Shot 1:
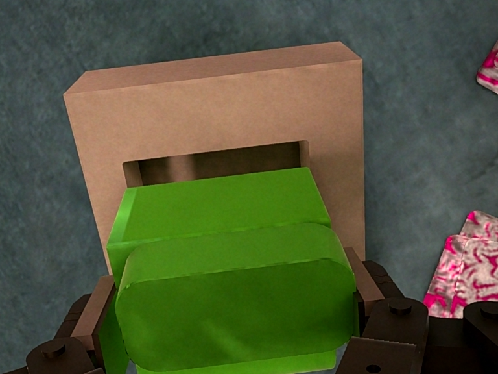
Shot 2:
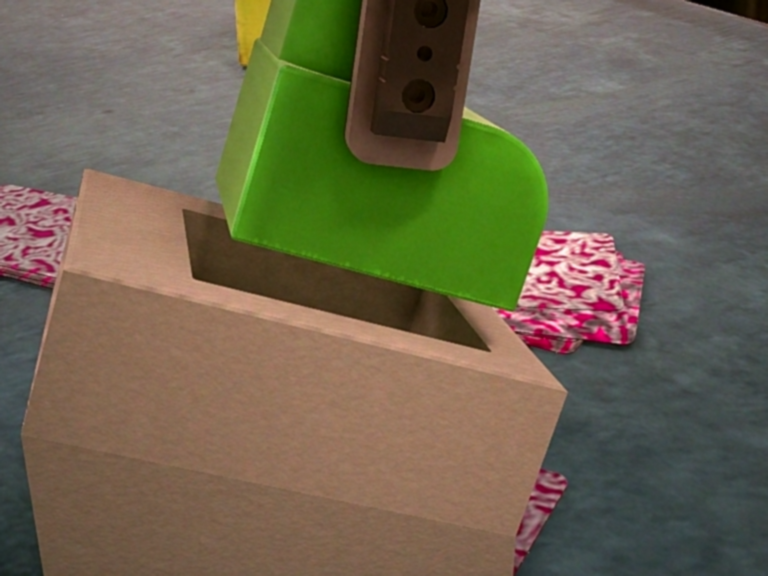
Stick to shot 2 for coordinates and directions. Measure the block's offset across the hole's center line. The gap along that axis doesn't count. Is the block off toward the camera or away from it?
away

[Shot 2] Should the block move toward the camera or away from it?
toward

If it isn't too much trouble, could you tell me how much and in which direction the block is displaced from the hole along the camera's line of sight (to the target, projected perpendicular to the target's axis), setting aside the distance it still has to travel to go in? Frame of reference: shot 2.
1 mm away from the camera

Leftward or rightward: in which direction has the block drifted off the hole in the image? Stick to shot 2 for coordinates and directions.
Rightward

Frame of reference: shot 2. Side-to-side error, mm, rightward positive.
4 mm

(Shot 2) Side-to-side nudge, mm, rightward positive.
-4 mm
